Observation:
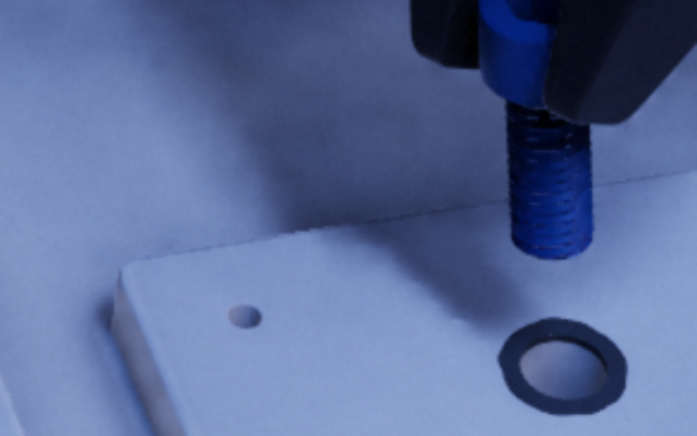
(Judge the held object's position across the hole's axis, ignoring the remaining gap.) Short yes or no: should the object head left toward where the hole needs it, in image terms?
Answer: No
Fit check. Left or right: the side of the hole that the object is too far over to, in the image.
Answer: Left
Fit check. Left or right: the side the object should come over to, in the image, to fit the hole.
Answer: Right
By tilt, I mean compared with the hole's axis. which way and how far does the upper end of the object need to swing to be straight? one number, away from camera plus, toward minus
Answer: -5°
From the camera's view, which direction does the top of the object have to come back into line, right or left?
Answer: Right
